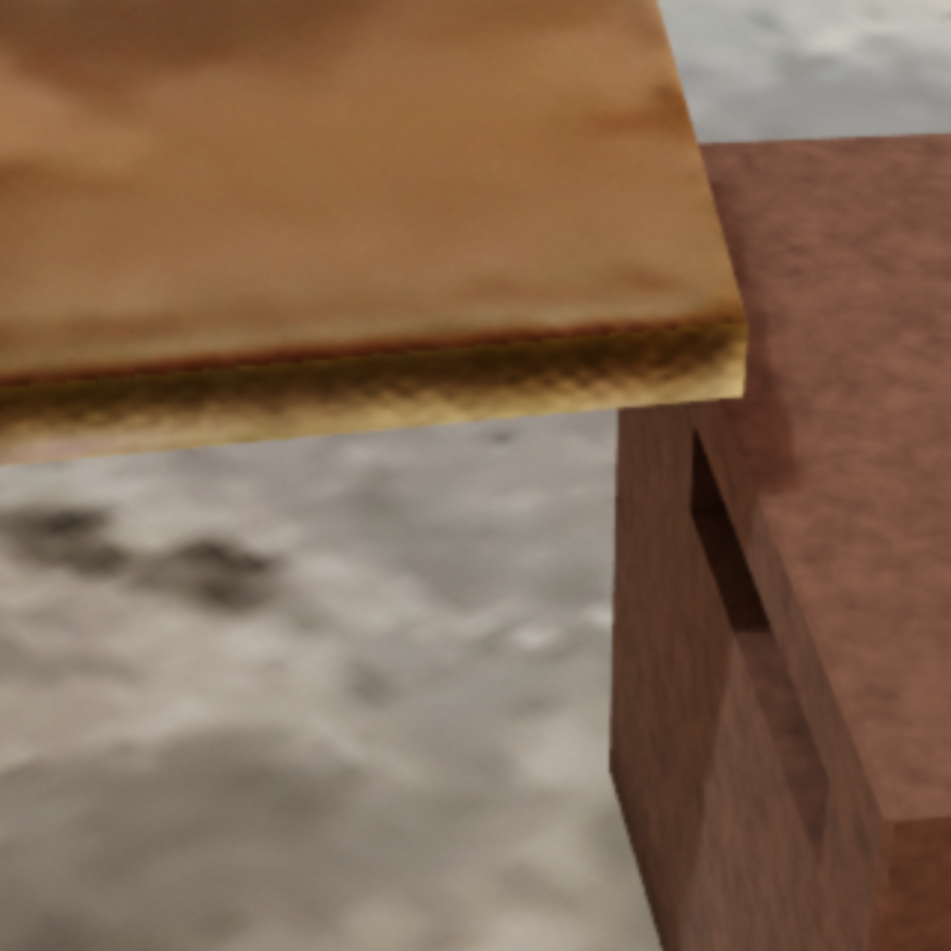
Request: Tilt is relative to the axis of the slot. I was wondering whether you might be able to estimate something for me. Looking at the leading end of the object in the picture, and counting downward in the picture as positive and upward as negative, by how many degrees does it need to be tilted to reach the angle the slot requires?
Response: +2°
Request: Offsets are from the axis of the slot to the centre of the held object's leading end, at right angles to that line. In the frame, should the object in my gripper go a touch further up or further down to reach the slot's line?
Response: down
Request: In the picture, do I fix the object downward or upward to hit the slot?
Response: Fix it downward in the picture.
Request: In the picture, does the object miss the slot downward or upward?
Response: It misses upward in the picture.
